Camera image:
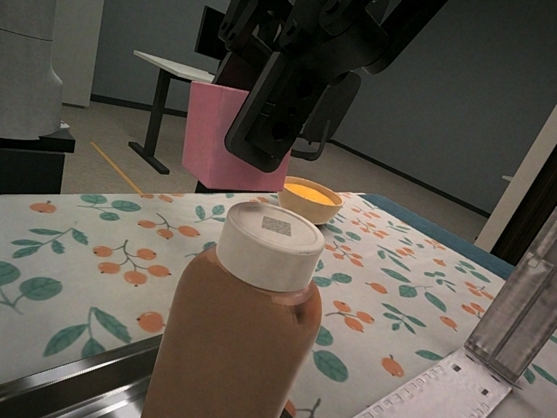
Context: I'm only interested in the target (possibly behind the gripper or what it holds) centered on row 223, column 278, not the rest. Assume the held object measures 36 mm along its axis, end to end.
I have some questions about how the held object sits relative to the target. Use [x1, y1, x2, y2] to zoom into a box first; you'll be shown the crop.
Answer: [120, 60, 440, 380]
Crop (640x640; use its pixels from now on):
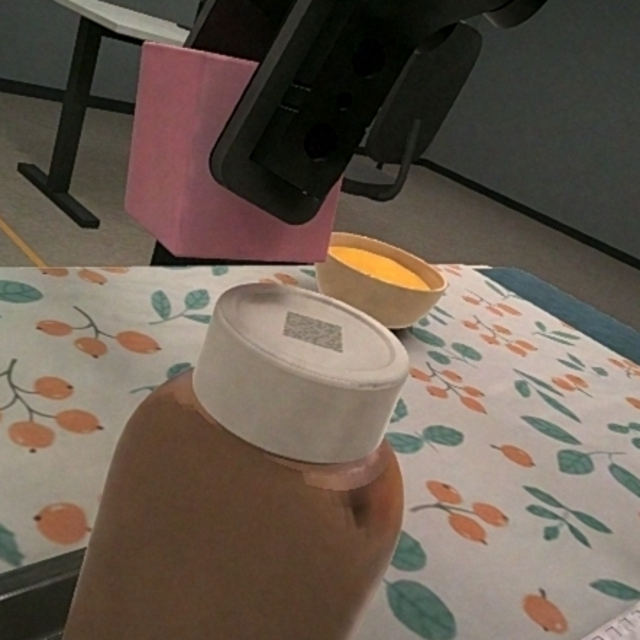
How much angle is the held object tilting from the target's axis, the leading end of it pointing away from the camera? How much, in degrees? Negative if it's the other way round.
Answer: -4
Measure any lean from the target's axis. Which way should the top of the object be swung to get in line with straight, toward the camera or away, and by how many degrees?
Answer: Toward the camera, 4°
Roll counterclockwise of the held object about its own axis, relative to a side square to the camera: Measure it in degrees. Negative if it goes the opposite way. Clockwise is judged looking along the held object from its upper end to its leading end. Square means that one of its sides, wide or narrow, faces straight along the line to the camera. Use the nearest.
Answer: +25
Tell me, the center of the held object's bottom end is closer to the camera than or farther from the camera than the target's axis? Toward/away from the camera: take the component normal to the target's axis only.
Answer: farther
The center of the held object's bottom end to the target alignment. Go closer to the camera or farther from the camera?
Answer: closer
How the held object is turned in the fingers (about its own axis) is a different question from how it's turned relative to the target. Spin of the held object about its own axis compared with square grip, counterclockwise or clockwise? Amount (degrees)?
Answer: counterclockwise, 1°
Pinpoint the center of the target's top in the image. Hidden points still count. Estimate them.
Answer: [316, 326]
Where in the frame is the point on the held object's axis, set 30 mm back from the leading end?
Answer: [243, 93]
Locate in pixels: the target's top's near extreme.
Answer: [311, 371]
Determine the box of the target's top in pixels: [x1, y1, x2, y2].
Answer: [218, 280, 410, 382]
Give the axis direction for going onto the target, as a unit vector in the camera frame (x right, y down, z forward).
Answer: [-0.32, 0.88, 0.34]
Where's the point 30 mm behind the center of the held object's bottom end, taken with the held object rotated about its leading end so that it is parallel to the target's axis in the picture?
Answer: [261, 99]
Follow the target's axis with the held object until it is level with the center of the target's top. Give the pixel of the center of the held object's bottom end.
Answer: [212, 264]
